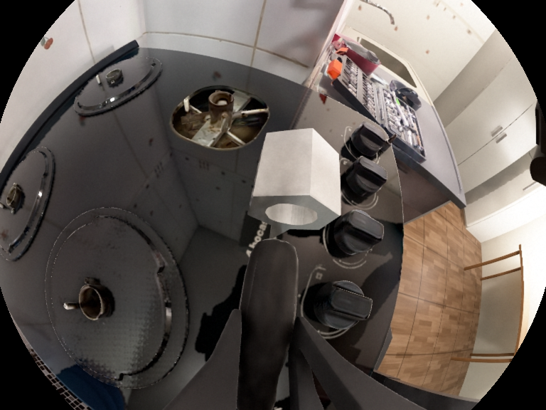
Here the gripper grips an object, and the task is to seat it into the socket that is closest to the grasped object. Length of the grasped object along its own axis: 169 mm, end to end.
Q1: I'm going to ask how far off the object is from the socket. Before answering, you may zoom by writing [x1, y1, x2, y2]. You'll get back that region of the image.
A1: [100, 110, 400, 410]
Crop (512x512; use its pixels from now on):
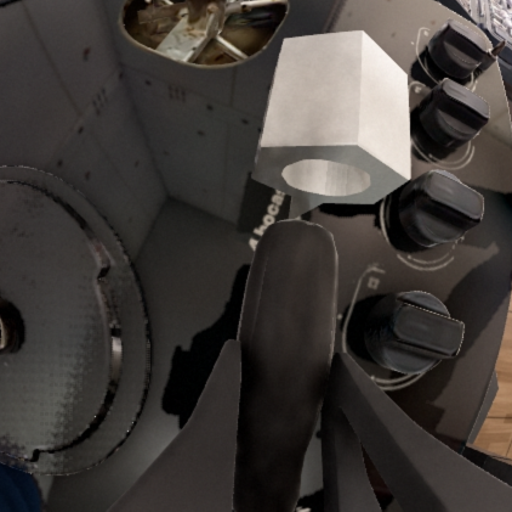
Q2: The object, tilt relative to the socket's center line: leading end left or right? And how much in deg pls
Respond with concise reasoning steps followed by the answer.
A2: Leading end at x=299, y=226
50 mm back along its center line: x=278, y=394
If it were straight, that would be at x=275, y=390
The difference has a component of 3.8 px right
At about 3.62 px/mm, that's 3.8 / 3.62 = 1.0 mm
Its tail end leans asin(1.0 / 50) = 1° that way, so its leading end points left
Final answer: 1° left
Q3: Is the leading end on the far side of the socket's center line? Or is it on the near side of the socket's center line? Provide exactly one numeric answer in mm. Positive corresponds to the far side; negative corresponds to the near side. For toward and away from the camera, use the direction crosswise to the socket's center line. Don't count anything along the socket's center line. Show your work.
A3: Leading end at x=299, y=226, socket at x=326, y=179
Gap along the axis ≈ 16.3 mm
Pushed straight in, it lands at x=306, y=177
Its miss has a component of 0.1 px to the near side
Scale that way ≈ 1.18 px/mm
Offset = 0.1 / 1.18 = 0.1 mm
Final answer: -0.1
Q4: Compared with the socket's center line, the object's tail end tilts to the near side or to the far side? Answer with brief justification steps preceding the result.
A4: Leading end at x=299, y=226
50 mm back along its center line: x=278, y=394
If it were straight, that would be at x=275, y=390
The difference has a component of 4.3 px to the near side
At about 0.87 px/mm, that's 4.3 / 0.87 = 4.9 mm
Its tail end leans asin(4.9 / 50) = 6° that way, so its leading end points to the far side
Final answer: near side
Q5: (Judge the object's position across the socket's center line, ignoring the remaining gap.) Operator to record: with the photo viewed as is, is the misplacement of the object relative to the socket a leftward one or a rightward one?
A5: Leftward
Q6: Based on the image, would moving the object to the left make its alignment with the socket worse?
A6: Yes
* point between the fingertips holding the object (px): x=283, y=360
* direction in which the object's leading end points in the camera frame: [0.12, -0.85, 0.51]
